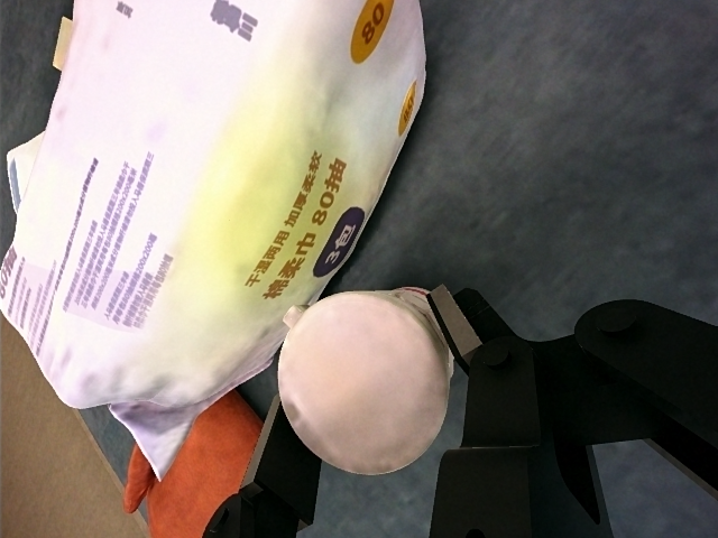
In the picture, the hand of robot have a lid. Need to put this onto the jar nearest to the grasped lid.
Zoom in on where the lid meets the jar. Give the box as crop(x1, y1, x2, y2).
crop(230, 170, 520, 460)
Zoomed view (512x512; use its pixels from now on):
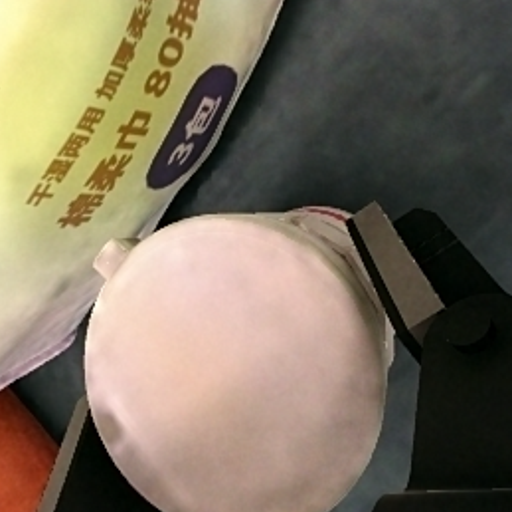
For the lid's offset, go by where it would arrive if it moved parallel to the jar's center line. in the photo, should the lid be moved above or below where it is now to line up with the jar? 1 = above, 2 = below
2
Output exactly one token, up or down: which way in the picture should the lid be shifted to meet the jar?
down
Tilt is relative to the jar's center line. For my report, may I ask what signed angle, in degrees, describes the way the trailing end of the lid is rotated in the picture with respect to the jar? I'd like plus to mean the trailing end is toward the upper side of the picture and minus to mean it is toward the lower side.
+6°
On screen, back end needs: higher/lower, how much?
Lower, 6°
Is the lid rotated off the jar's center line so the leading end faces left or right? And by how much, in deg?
left, 6°
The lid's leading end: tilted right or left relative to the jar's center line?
left
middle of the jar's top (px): (269, 331)
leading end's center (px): (242, 353)
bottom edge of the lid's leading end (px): (238, 497)
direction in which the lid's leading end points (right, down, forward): [0.31, 0.06, 0.95]
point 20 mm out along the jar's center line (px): (233, 364)
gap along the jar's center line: 0.0184 m
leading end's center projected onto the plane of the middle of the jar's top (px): (274, 324)
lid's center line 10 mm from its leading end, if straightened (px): (220, 373)
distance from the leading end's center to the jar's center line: 0.0021 m
